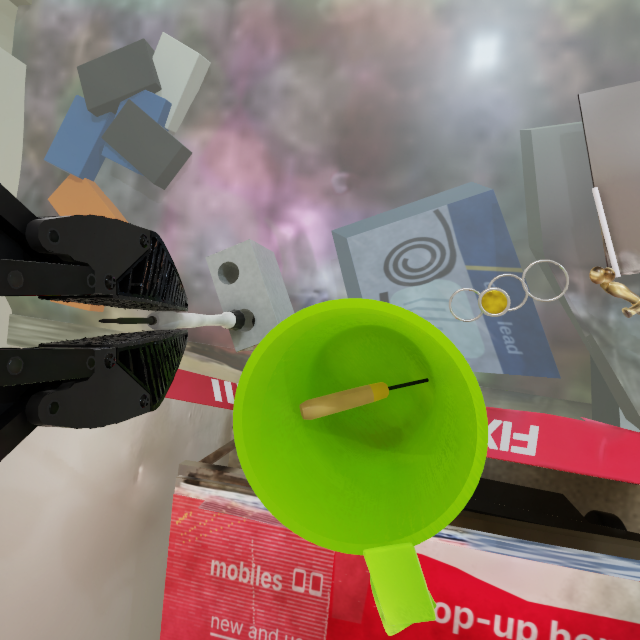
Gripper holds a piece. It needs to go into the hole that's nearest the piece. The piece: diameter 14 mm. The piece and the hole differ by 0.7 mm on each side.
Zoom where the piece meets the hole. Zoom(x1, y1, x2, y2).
zoom(190, 260, 290, 360)
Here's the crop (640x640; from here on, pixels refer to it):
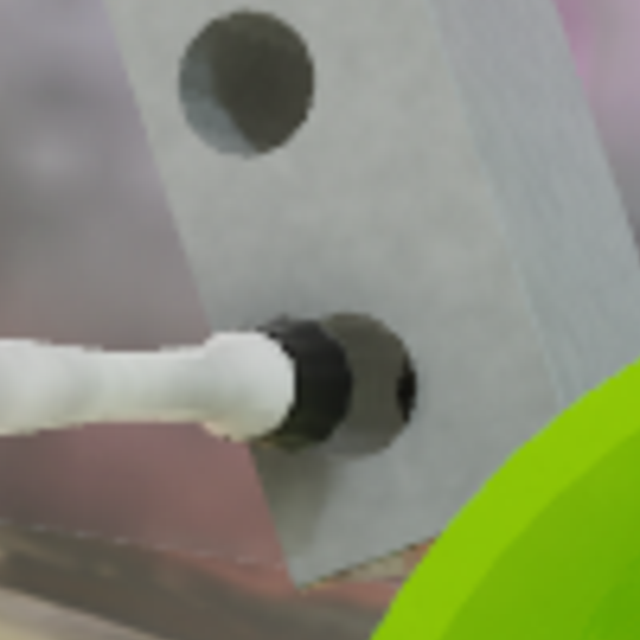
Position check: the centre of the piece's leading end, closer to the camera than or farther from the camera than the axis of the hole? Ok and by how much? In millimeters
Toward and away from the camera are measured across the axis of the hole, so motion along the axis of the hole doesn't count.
4.5 mm farther
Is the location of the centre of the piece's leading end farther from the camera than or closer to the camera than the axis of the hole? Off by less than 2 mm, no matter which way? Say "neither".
farther
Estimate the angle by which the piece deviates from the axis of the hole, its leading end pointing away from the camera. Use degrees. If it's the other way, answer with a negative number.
1
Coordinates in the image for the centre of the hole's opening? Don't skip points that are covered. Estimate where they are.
x=345, y=387
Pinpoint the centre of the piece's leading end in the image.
x=293, y=384
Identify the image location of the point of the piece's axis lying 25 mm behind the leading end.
x=192, y=385
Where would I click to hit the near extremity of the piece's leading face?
x=358, y=386
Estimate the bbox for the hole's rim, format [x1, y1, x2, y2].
[275, 311, 417, 462]
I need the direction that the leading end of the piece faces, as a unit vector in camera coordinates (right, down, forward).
[0.18, 0.00, 0.98]
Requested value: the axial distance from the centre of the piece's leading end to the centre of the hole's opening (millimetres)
3.3
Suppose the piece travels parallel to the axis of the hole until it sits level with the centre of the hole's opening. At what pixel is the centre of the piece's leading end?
x=305, y=385
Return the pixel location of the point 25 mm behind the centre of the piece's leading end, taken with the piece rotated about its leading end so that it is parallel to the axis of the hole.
x=187, y=380
